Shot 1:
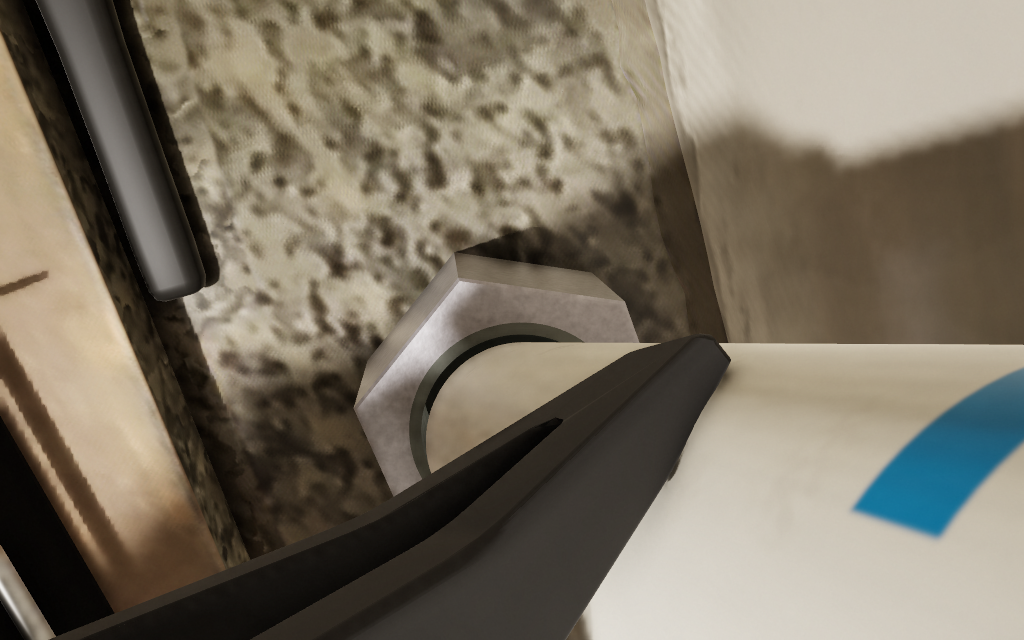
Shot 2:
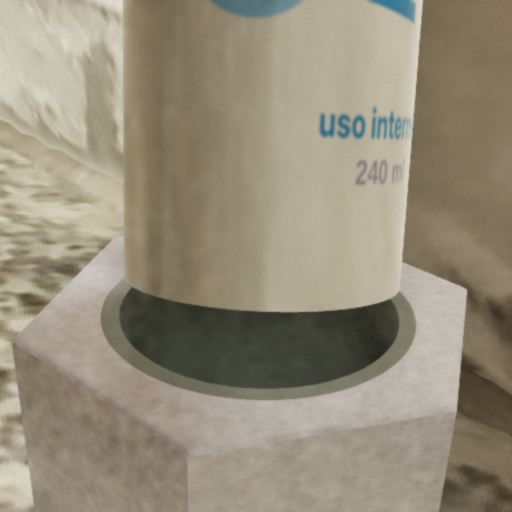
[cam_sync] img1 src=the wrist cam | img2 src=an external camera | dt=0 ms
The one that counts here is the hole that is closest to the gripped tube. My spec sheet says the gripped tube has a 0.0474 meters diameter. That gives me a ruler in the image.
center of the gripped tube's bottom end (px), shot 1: [522, 438]
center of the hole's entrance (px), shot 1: [519, 429]
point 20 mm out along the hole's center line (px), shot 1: [527, 458]
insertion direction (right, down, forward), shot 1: [-0.09, -0.21, 0.97]
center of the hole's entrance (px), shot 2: [262, 310]
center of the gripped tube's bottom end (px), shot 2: [264, 278]
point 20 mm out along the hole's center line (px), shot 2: [266, 206]
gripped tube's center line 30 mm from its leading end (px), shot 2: [271, 101]
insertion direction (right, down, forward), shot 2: [-0.09, 0.86, 0.50]
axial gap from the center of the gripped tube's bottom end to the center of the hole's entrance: 7 mm
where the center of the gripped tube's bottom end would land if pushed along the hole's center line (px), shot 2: [263, 310]
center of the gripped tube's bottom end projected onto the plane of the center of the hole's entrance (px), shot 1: [519, 429]
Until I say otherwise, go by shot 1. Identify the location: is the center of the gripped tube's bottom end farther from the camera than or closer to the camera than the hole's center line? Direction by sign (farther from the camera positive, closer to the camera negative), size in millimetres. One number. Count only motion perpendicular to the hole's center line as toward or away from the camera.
0
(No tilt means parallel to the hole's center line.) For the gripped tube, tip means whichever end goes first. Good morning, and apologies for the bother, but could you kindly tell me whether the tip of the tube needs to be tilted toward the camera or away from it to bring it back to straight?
Toward
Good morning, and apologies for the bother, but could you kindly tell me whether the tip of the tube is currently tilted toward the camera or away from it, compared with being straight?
Away
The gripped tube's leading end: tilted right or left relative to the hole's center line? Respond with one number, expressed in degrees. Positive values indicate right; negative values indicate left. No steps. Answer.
-10.2
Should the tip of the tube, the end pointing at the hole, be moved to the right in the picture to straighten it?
Yes
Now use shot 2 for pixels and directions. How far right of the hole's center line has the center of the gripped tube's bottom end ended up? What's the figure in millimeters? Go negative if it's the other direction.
0
